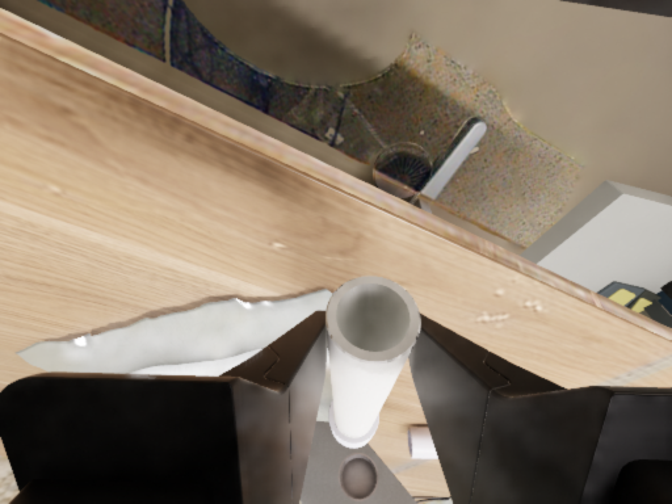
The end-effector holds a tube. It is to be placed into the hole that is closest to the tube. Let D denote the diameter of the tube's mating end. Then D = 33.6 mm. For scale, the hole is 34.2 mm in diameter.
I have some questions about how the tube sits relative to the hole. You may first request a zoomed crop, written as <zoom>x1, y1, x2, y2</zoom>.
<zoom>220, 244, 480, 504</zoom>
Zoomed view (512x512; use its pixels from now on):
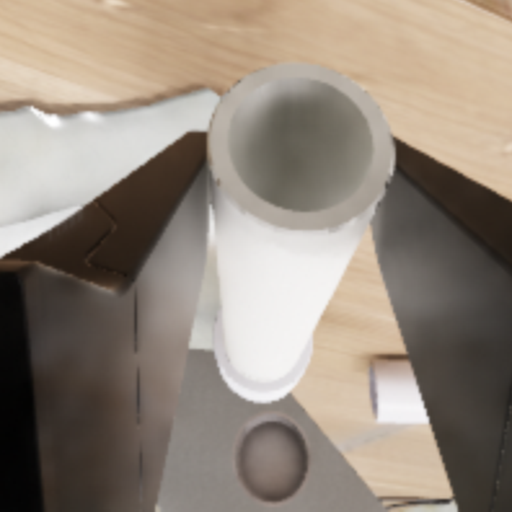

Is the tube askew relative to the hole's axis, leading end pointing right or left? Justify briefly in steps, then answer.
Leading end at (260, 349)
50 mm back along its center line: (265, 323)
If it were straight, that would be at (250, 291)
The difference has a component of 13.4 px right
At about 3.17 px/mm, that's 13.4 / 3.17 = 4.2 mm
Its back end leans asin(4.2 / 50) = 5° that way, so its leading end points left
Answer: left

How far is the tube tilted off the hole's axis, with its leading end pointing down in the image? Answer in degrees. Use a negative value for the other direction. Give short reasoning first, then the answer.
Leading end at (260, 349)
50 mm back along its center line: (265, 323)
If it were straight, that would be at (250, 291)
The difference has a component of 31.6 px down in the image
At about 3.24 px/mm, that's 31.6 / 3.24 = 9.8 mm
Its back end leans asin(9.8 / 50) = 11° that way, so its leading end points up in the image
Answer: -11

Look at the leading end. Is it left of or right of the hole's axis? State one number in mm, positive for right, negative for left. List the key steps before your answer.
Leading end at (260, 349), hole at (271, 456)
Gap along the axis ≈ 97.8 mm
Pushed straight in, it lands at (274, 425)
Its miss has a component of 4.7 px right
Scale that way ≈ 2.11 px/mm
Offset = 4.7 / 2.11 = 2.2 mm
Answer: 2.2

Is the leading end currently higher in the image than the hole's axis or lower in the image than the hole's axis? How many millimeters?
12.3 mm higher
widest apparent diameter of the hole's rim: 89 px
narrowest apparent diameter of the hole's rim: 73 px
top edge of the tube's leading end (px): (259, 301)
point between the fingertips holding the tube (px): (280, 161)
